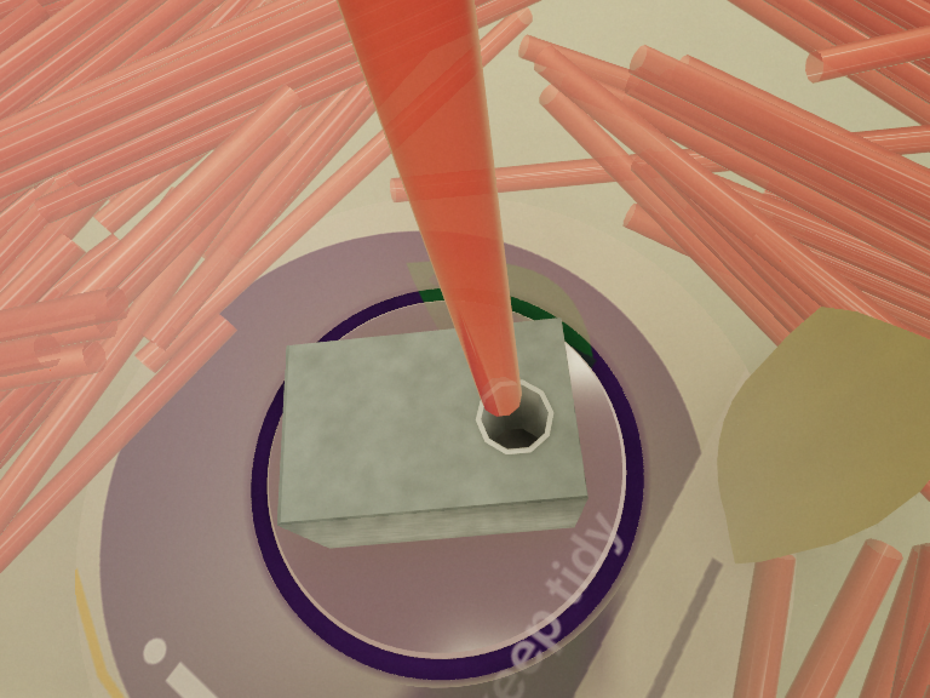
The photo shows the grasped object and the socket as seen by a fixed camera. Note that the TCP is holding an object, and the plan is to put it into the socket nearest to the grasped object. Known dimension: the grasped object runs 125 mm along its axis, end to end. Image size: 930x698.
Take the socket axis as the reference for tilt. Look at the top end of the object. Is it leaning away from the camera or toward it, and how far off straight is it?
Toward the camera, 5 degrees
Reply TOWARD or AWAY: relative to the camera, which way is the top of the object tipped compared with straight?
TOWARD
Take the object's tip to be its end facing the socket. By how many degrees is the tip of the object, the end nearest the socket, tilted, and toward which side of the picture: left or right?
2° to the right
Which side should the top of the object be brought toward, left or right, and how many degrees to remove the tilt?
Right, 2°
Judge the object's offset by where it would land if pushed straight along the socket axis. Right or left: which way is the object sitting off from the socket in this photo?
left
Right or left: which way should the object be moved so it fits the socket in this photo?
right
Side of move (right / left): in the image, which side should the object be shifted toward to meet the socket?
Right
